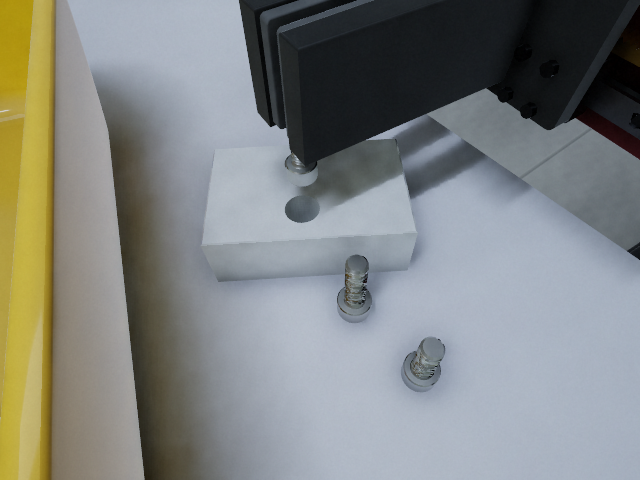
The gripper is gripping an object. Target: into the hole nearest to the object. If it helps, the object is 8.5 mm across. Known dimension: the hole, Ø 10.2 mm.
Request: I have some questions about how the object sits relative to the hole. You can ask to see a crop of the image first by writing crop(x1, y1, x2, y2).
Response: crop(250, 130, 350, 230)
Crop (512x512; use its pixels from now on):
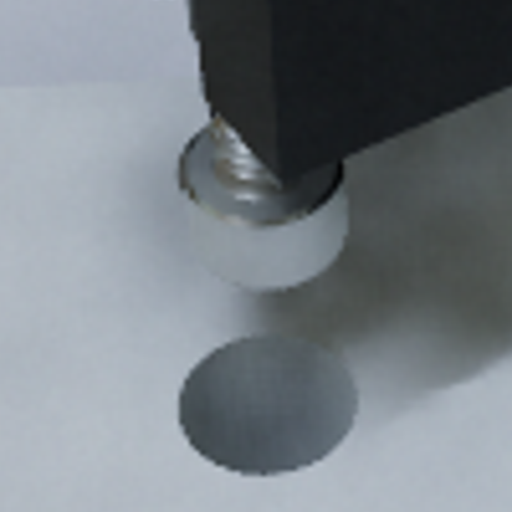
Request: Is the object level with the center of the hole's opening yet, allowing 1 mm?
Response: no
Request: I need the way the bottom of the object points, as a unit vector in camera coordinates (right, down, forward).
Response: [0.03, 0.55, 0.83]
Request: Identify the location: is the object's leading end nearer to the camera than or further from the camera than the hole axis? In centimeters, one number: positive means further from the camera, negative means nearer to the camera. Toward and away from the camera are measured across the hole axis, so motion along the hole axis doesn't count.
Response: 0.46
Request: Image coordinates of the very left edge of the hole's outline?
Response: (177, 412)
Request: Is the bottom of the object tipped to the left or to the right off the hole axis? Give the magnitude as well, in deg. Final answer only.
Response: 0 degrees
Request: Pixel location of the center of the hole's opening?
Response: (267, 403)
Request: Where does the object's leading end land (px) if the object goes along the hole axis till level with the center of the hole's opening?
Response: (279, 339)
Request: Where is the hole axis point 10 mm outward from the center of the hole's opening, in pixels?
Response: (254, 283)
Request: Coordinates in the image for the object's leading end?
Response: (269, 235)
